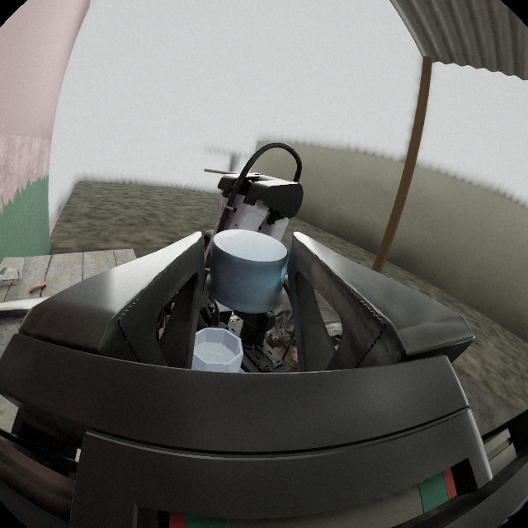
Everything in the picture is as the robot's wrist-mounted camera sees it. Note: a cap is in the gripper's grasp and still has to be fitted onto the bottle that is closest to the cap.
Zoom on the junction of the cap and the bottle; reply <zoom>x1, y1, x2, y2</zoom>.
<zoom>160, 220, 340, 400</zoom>
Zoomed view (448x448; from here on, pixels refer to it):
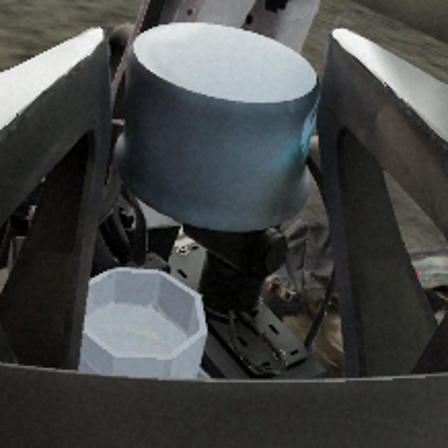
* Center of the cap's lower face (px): (212, 168)
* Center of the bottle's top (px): (141, 309)
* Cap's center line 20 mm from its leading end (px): (232, 64)
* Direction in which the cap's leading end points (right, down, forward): [-0.19, 0.87, 0.46]
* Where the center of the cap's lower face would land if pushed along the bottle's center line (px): (181, 317)

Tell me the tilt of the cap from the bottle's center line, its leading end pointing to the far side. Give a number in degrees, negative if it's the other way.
5.4

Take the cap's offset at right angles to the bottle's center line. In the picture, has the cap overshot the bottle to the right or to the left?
It has overshot to the right.

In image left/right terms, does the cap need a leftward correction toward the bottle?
Yes
